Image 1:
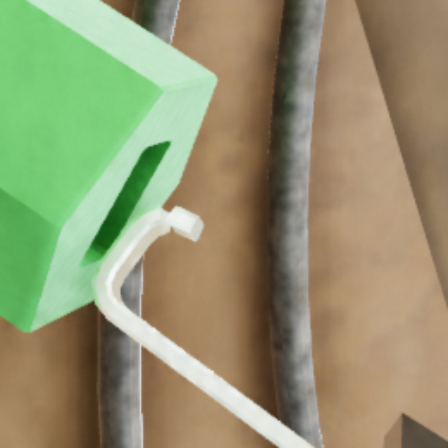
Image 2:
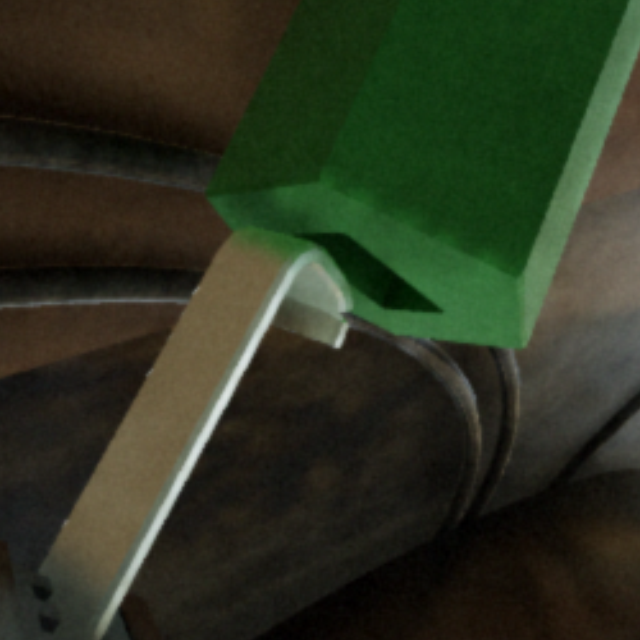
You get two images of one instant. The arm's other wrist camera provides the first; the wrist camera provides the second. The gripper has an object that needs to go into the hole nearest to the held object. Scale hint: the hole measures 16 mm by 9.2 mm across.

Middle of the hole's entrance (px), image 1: (125, 204)
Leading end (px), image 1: (119, 244)
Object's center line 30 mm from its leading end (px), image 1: (335, 403)
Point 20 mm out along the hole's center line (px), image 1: (274, 304)
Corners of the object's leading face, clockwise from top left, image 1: (147, 195), (155, 206), (93, 291), (81, 284)
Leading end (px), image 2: (305, 255)
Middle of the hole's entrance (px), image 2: (365, 274)
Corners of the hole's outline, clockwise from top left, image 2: (283, 234), (344, 231), (447, 314), (383, 308)
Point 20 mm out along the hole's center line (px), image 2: (285, 458)
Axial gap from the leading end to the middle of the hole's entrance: 1 mm
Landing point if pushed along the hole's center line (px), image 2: (309, 247)
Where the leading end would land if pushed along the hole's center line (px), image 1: (112, 240)
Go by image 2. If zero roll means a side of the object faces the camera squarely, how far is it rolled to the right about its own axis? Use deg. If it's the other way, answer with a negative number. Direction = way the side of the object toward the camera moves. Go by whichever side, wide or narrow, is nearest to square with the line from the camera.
-36
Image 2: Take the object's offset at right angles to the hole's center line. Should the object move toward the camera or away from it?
away
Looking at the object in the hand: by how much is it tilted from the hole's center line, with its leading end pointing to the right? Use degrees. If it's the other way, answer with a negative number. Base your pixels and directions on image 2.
+3
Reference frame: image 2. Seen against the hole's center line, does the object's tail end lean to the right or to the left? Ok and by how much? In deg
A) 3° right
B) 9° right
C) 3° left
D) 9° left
C
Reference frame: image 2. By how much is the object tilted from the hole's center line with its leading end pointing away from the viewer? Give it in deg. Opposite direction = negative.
0
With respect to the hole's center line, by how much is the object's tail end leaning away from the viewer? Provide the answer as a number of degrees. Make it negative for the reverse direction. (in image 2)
0
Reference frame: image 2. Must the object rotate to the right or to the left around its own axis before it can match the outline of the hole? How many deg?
Left, 21°
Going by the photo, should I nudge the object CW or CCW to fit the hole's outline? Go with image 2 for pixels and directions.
Nudge it 21° CCW.
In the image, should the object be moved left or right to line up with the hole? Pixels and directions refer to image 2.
Right
